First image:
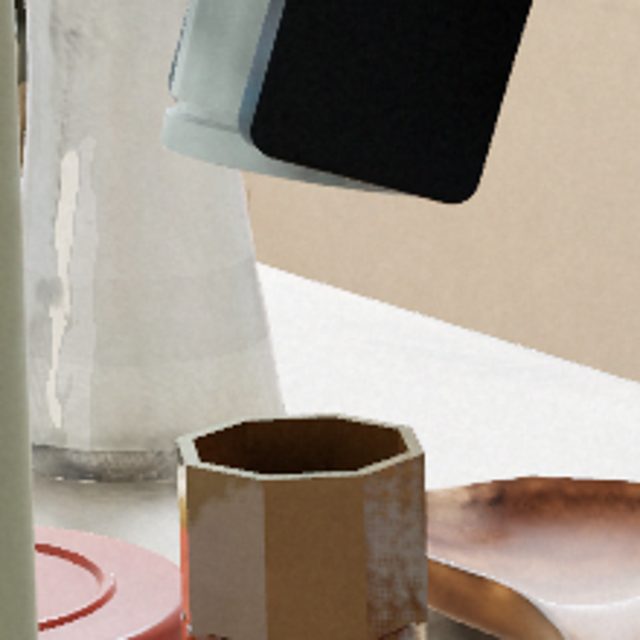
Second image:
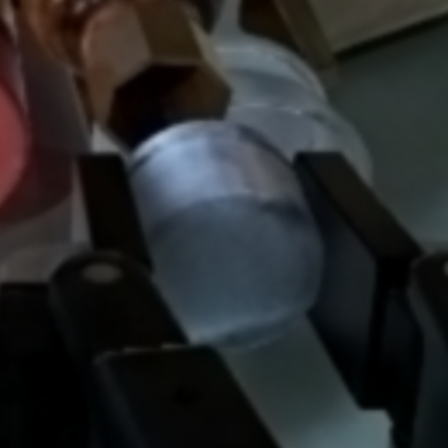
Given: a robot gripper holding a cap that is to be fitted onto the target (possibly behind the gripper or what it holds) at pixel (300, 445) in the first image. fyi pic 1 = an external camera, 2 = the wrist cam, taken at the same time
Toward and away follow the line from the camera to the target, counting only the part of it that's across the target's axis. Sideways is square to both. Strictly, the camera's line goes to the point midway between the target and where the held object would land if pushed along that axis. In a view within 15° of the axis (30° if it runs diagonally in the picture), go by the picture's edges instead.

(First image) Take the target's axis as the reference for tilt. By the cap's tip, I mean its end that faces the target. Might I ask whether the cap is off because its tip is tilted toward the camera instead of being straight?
Yes
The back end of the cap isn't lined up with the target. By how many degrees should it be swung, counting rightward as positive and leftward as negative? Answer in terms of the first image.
-10°
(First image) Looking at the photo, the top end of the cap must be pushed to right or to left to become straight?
left
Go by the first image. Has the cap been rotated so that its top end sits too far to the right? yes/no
yes
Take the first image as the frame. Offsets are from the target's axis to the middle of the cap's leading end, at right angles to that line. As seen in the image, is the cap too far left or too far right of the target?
Too far right
